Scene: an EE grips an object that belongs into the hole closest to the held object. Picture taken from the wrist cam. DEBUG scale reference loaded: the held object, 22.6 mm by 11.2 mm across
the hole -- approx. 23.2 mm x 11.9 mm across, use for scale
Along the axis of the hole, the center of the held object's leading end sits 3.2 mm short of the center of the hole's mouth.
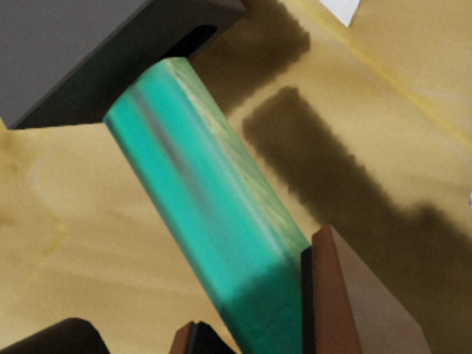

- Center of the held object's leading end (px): (140, 83)
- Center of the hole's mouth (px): (175, 56)
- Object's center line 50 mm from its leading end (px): (269, 287)
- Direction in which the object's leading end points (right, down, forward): [-0.53, -0.78, 0.34]
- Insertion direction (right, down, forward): [-0.54, -0.78, 0.32]
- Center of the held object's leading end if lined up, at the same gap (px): (182, 67)
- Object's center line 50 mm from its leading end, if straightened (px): (269, 287)
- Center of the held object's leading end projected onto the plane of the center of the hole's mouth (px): (132, 71)
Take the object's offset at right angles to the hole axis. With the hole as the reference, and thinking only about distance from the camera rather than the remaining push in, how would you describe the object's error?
Closer to the camera than the target
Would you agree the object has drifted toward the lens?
Yes
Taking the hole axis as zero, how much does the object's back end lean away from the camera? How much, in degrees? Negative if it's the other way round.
-1
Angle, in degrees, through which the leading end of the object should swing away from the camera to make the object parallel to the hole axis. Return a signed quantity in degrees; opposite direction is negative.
-1
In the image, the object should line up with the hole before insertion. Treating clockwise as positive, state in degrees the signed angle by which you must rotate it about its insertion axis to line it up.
+7°
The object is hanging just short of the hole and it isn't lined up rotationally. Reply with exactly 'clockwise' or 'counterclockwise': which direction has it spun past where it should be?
counterclockwise
